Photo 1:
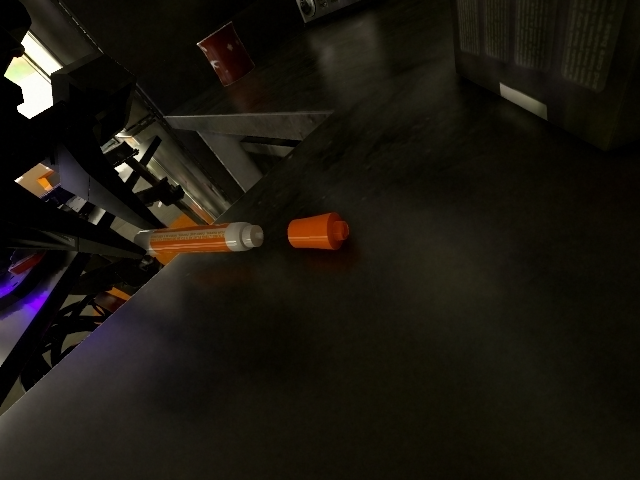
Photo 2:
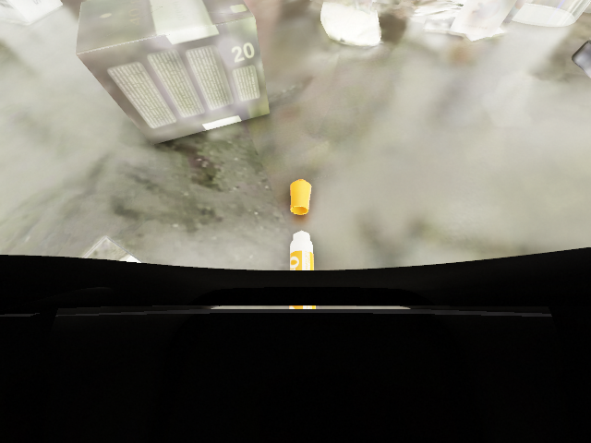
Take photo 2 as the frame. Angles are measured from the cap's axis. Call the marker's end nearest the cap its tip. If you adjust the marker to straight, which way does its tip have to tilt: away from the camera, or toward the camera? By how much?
Toward the camera, 4.7 degrees

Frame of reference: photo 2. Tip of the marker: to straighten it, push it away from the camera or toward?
Toward

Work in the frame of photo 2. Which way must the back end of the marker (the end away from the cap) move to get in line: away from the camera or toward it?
Away from the camera

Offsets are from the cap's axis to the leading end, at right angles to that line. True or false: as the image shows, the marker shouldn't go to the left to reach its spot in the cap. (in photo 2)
False

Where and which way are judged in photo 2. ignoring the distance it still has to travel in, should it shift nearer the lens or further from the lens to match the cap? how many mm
further from the lens, 3 mm

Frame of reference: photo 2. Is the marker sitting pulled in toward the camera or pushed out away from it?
Pulled in toward the camera, 3 mm.

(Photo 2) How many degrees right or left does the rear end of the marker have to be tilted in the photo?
3.5° left.

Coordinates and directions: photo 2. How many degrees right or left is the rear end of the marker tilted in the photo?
3.5° right.

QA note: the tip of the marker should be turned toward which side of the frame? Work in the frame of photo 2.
Right
